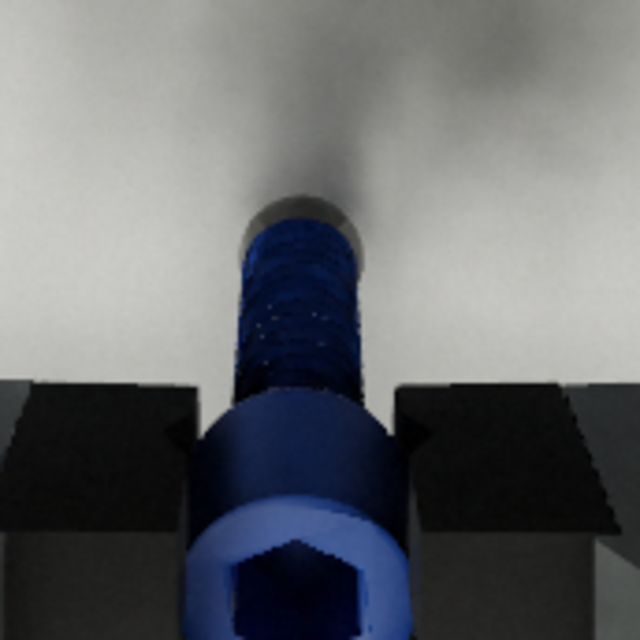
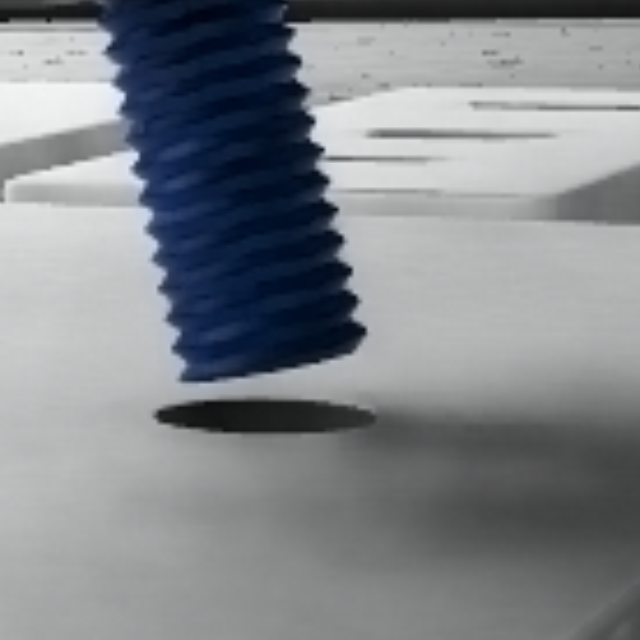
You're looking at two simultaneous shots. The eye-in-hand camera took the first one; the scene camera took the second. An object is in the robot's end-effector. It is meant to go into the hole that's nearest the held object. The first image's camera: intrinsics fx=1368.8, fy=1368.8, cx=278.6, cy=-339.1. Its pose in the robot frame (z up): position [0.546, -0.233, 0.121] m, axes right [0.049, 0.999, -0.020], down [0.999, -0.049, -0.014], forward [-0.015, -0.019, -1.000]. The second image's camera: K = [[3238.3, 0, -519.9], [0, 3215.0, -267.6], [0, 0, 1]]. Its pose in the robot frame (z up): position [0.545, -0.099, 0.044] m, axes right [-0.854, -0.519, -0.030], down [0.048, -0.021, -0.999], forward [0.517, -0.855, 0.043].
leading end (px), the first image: (299, 264)
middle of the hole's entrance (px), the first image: (301, 258)
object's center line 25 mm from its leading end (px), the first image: (296, 549)
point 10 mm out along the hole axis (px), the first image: (301, 321)
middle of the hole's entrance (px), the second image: (264, 414)
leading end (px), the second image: (274, 364)
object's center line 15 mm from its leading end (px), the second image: (194, 20)
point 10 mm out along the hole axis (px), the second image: (255, 179)
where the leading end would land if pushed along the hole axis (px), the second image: (276, 414)
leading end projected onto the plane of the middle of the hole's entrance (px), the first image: (299, 252)
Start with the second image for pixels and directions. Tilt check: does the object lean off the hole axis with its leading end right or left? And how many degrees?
right, 10.7°
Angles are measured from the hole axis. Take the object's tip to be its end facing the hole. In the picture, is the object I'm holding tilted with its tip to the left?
No
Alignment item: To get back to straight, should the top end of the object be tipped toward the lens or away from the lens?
The top end should be tipped 4.2° toward the lens.
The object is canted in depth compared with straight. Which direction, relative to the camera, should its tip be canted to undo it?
Away from the camera
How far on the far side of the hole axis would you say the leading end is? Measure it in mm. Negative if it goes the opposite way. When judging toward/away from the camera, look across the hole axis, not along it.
0
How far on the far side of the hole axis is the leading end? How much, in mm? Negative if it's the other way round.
0
